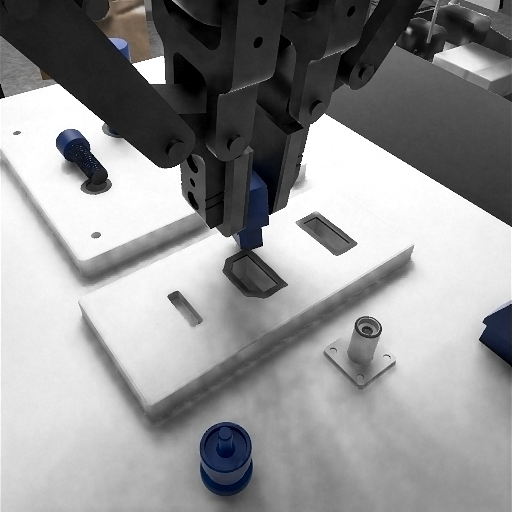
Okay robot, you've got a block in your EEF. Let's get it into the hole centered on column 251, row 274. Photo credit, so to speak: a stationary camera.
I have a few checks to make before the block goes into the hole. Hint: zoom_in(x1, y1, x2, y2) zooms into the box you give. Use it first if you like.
zoom_in(190, 190, 310, 310)
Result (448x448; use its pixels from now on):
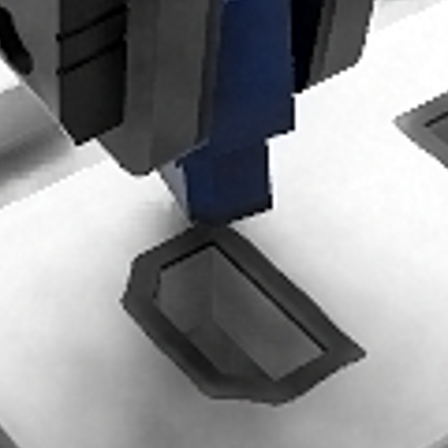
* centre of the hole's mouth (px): (228, 313)
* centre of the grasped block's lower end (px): (203, 174)
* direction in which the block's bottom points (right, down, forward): [0.07, 0.76, 0.65]
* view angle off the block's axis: 52 degrees
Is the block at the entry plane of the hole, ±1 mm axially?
no
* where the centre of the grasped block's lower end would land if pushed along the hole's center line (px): (203, 216)
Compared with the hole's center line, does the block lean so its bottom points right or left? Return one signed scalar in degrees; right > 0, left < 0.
+5
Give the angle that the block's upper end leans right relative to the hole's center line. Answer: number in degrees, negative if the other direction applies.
-5
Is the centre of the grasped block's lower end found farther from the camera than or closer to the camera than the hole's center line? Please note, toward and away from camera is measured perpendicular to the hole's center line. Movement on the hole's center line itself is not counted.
farther
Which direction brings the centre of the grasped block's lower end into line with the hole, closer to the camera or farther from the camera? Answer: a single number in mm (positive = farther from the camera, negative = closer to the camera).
-13
